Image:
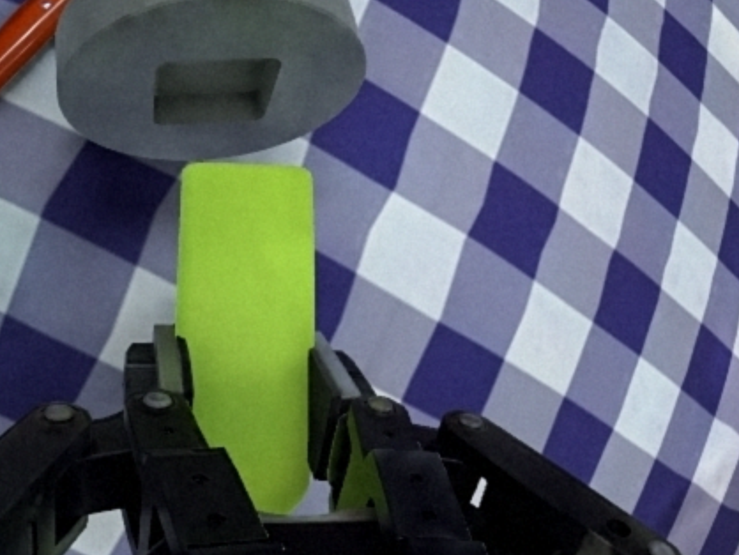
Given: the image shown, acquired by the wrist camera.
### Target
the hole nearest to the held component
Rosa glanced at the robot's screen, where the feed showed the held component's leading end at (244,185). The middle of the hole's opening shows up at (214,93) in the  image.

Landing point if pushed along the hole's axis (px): (229,92)
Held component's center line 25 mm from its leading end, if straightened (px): (255,272)
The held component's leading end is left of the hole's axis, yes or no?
No
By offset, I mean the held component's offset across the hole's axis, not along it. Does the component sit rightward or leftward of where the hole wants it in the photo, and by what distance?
Rightward, 4.4 mm
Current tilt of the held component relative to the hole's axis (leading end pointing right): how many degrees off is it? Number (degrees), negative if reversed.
8
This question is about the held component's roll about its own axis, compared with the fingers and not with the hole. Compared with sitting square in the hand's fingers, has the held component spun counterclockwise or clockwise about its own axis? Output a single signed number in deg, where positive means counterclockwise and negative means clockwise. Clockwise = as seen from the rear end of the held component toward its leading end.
7
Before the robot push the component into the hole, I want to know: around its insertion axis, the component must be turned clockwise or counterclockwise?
Clockwise
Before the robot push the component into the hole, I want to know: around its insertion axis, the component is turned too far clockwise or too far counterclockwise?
Too far counterclockwise
